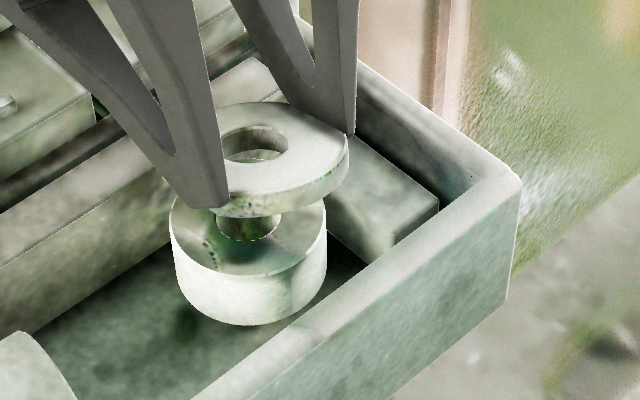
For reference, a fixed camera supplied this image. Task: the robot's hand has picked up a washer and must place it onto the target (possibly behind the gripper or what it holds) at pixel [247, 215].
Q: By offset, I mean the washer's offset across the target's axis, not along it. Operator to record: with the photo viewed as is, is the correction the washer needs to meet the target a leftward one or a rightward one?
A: Leftward
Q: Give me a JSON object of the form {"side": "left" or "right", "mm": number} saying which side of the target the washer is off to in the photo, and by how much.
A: {"side": "right", "mm": 3.1}
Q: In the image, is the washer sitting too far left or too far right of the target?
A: Right
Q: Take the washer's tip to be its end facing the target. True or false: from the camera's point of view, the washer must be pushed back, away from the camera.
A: False
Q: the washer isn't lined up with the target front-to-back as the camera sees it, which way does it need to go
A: forward, toward the camera
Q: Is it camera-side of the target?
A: No.
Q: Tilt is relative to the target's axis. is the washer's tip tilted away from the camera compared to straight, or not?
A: no
